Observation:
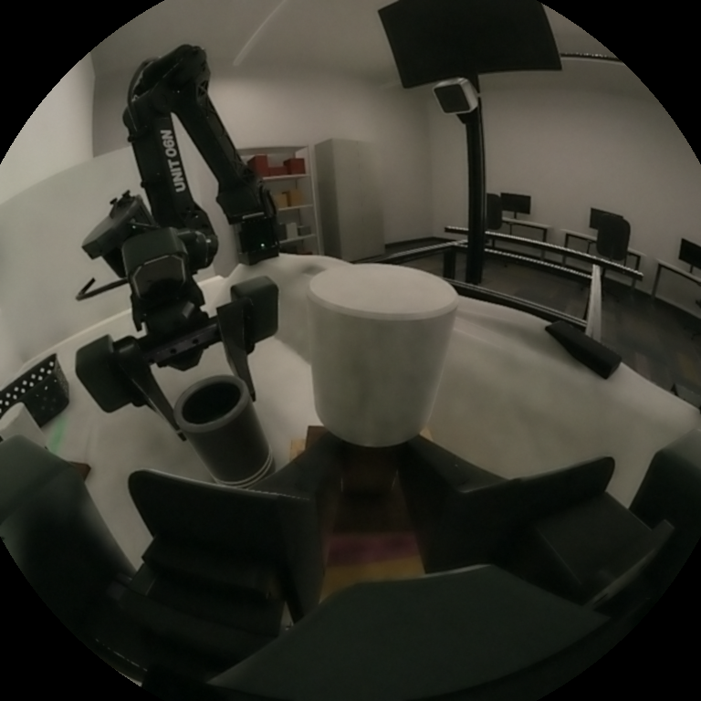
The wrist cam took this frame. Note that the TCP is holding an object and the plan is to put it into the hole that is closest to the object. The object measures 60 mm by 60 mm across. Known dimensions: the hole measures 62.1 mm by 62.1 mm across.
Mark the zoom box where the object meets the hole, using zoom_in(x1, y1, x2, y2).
zoom_in(180, 240, 580, 640)
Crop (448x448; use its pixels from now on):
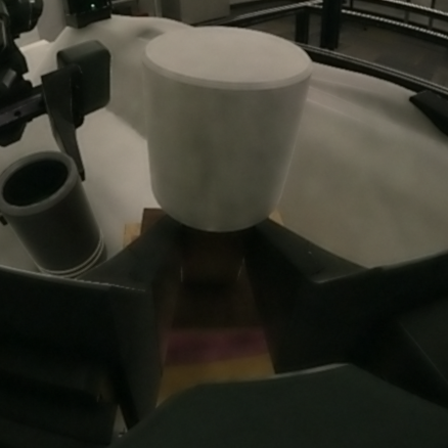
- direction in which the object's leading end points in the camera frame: [-0.02, 0.84, 0.54]

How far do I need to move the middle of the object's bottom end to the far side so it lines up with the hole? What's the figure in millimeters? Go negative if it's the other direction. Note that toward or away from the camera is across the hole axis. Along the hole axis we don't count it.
1
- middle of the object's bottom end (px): [207, 270]
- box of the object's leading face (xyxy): [130, 216, 286, 332]
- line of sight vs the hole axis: 28°
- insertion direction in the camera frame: [0.07, 0.86, 0.51]
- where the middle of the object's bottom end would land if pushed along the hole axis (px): [208, 289]

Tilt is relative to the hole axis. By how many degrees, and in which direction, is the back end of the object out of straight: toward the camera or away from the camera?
2°, toward the camera

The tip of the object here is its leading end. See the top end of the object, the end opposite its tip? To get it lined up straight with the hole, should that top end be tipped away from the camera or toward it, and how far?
Away from the camera, 2 degrees.
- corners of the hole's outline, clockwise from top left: [143, 244], [255, 231], [286, 334], [142, 353]
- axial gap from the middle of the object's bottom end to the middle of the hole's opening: 18 mm

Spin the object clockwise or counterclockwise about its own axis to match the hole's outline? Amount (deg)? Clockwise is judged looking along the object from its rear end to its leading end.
5° counterclockwise

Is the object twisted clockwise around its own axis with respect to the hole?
yes
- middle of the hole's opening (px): [206, 288]
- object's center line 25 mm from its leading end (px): [211, 237]

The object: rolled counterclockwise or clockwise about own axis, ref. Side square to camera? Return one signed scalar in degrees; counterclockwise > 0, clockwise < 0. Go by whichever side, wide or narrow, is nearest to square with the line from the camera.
8
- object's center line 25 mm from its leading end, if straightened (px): [205, 235]
